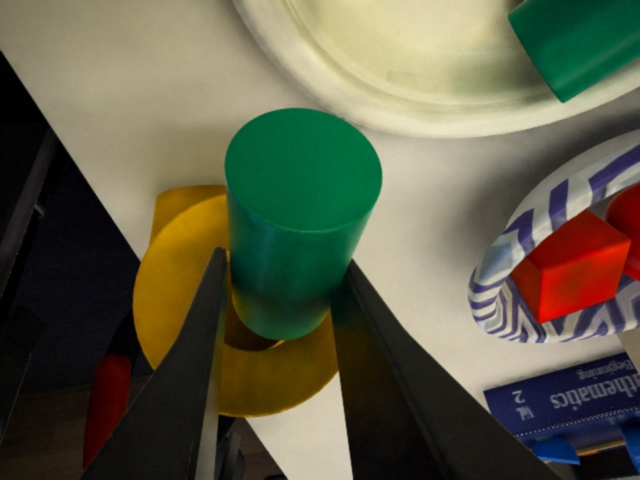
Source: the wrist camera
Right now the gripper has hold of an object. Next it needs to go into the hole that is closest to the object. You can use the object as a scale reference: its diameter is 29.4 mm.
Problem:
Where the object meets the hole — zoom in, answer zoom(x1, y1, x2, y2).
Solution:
zoom(110, 120, 440, 450)
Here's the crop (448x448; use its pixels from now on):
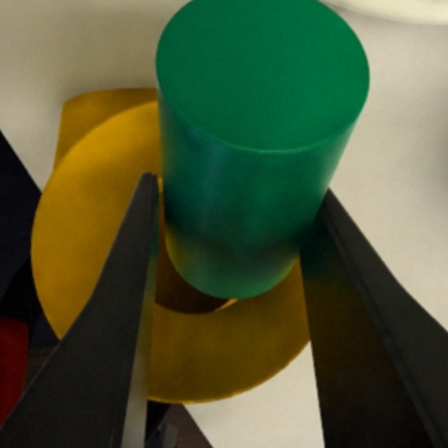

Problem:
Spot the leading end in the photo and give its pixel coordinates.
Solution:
(233, 234)

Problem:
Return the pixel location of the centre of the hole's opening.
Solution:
(196, 239)

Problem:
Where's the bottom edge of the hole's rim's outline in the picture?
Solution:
(193, 314)

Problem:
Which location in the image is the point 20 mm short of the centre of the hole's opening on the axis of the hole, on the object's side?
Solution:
(211, 222)

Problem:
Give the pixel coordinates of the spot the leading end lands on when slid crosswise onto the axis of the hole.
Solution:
(199, 235)

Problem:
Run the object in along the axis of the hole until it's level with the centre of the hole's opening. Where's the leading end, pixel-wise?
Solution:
(229, 238)

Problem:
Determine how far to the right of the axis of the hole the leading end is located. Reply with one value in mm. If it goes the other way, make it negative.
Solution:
7.5

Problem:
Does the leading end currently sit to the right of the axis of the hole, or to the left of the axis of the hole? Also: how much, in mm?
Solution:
Right, 7.5 mm

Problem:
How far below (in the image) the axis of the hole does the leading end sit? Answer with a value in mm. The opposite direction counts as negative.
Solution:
-0.7

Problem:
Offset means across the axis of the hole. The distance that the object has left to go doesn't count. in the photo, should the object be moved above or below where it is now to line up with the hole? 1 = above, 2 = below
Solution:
2

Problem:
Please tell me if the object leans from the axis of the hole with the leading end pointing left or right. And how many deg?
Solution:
Right, 7°

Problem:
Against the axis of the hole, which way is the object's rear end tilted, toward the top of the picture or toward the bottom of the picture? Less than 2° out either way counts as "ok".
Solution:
Up
